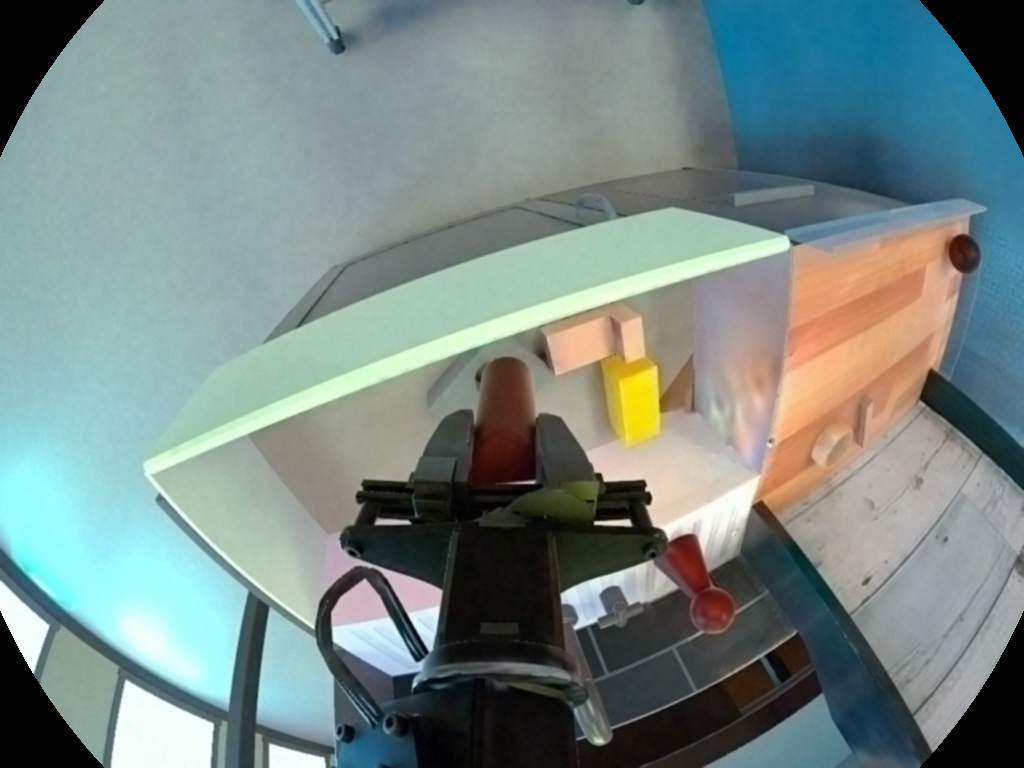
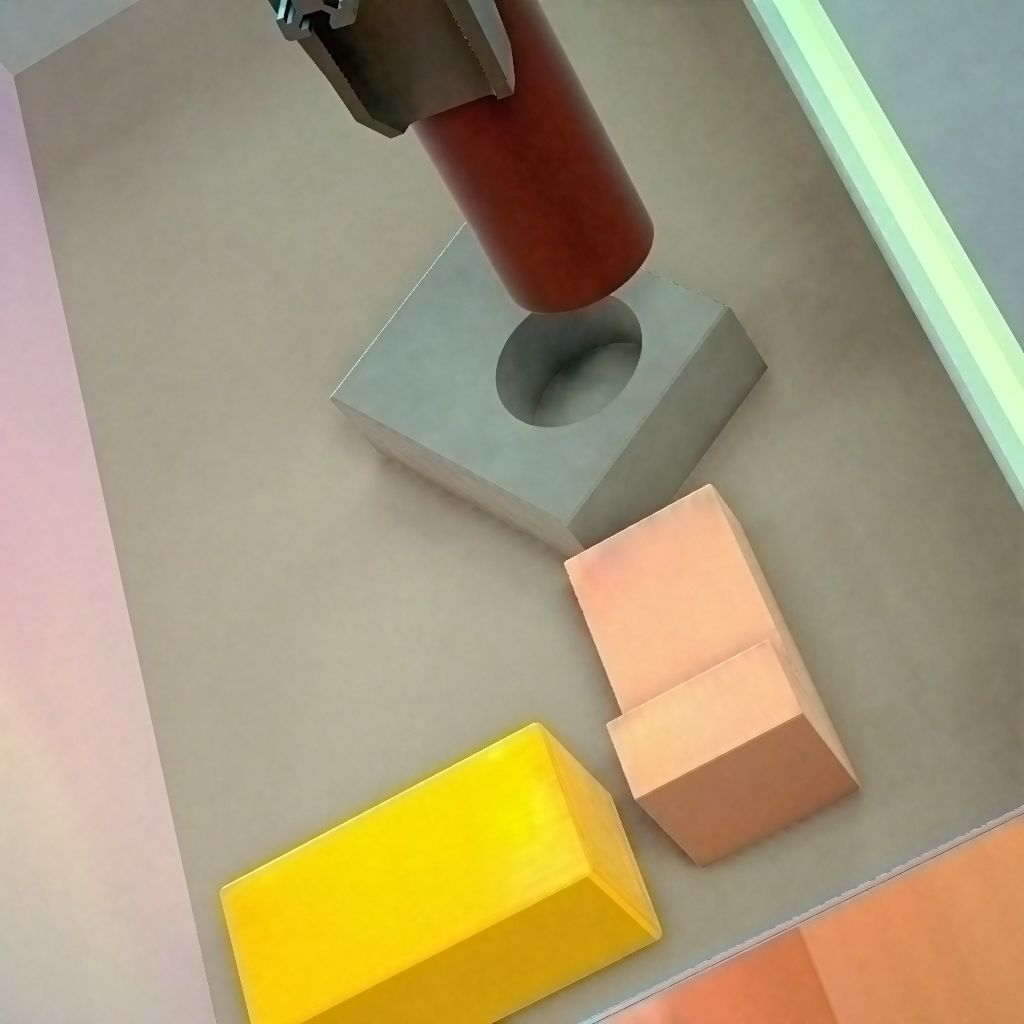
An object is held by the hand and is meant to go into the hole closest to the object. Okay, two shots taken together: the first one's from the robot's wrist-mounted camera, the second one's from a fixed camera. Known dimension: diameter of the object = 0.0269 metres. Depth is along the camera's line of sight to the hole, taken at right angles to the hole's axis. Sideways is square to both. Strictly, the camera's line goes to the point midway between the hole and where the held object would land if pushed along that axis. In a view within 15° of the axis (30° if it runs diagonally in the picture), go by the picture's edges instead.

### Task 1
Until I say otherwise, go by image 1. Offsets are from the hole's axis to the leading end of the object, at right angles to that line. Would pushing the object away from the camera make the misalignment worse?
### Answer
No

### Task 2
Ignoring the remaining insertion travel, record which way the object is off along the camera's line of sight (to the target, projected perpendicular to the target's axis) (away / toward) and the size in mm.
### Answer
Toward, 12.3 mm

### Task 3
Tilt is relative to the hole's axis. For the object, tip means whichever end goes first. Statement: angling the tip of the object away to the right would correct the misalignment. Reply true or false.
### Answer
false
